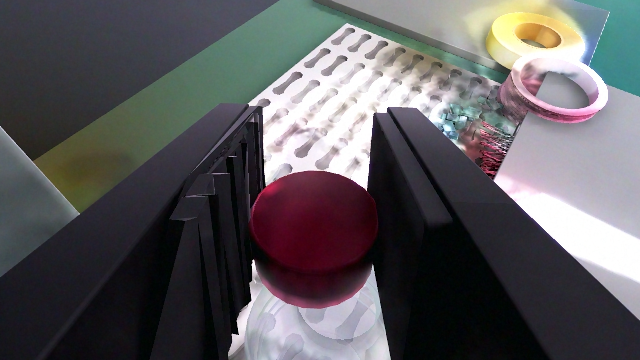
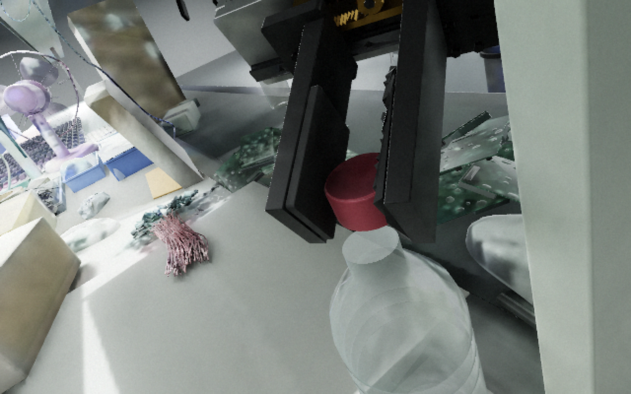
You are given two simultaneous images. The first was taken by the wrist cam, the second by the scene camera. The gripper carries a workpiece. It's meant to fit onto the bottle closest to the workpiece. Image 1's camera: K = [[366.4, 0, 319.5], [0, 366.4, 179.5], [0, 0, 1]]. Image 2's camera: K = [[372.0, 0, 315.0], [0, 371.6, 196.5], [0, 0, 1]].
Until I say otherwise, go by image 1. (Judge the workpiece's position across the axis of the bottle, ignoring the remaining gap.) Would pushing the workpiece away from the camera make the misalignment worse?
Yes
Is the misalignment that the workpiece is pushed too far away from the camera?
Yes
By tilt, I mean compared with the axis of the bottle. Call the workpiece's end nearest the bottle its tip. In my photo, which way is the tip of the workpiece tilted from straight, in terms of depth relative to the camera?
Toward the camera
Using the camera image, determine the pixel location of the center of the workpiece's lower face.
[314, 254]
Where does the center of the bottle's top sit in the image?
[339, 293]
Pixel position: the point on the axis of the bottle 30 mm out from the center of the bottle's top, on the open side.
[350, 237]
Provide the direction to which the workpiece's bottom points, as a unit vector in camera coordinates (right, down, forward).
[-0.02, 0.69, 0.72]
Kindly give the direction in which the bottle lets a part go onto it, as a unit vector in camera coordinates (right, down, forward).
[-0.03, 0.60, 0.80]
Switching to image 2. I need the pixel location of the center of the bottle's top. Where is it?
[369, 243]
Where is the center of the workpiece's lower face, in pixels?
[372, 206]
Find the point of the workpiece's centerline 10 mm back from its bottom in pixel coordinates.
[363, 184]
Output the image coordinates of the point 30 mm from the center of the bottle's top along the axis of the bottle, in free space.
[345, 176]
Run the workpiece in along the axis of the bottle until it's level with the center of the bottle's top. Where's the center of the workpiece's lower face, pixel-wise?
[386, 246]
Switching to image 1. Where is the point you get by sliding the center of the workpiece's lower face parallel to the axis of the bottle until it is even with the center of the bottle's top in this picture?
[313, 285]
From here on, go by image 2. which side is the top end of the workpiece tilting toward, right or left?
left
